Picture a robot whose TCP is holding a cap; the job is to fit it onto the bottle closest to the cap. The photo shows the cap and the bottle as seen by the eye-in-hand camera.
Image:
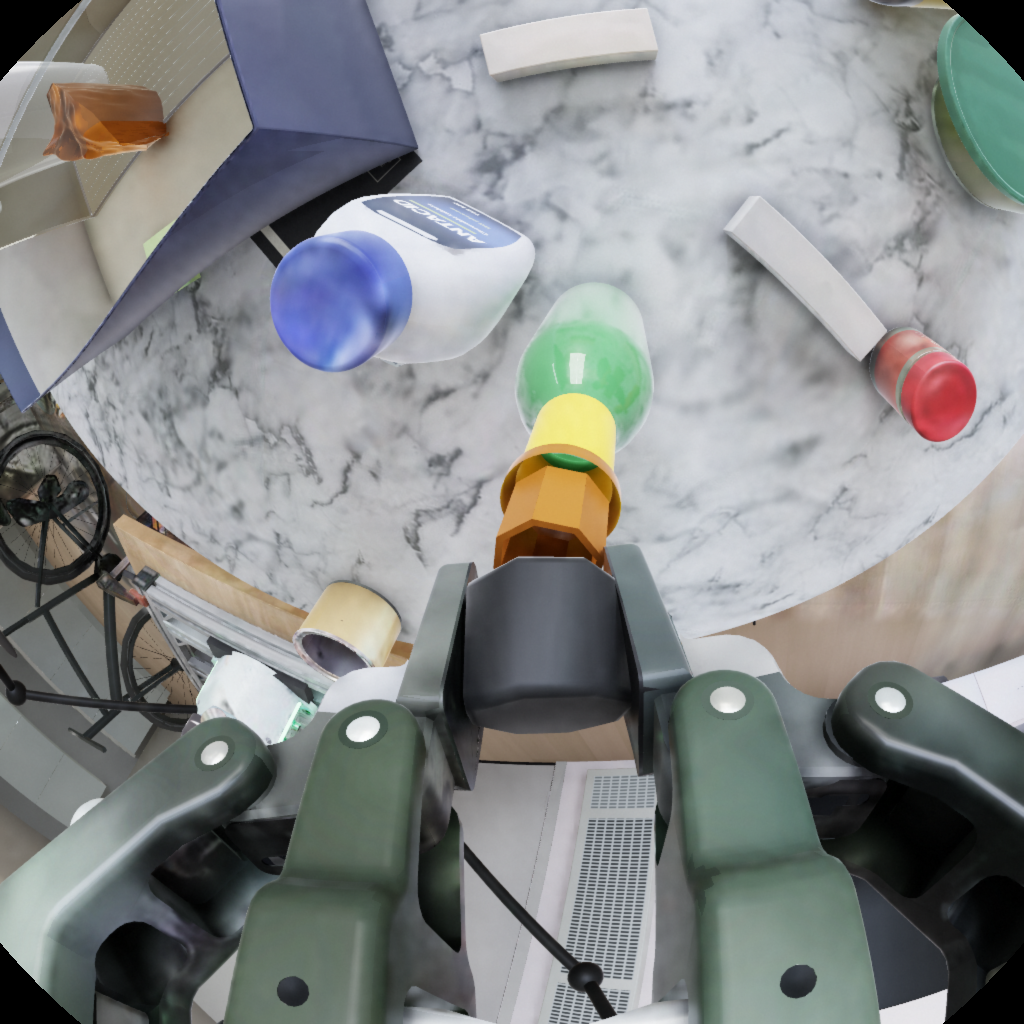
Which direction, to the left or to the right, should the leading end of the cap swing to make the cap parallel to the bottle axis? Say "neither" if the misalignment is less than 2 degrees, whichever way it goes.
right

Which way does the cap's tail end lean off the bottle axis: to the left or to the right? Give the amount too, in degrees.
right, 14 degrees

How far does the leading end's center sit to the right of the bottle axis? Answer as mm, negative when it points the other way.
0.5

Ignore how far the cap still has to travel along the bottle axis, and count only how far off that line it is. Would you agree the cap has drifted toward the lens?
Yes

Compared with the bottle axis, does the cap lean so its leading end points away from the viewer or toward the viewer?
toward

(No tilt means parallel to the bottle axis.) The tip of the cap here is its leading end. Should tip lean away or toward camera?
away

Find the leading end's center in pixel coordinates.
(543, 594)

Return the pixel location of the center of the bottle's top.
(546, 564)

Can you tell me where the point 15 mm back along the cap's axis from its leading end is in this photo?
(548, 678)

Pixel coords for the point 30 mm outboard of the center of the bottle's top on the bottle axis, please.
(514, 703)

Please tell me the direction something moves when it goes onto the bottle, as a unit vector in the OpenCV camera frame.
[0.21, -0.60, 0.77]

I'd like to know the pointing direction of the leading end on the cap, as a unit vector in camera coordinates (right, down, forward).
[-0.02, -0.77, 0.64]

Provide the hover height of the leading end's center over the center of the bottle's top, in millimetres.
10.3 mm
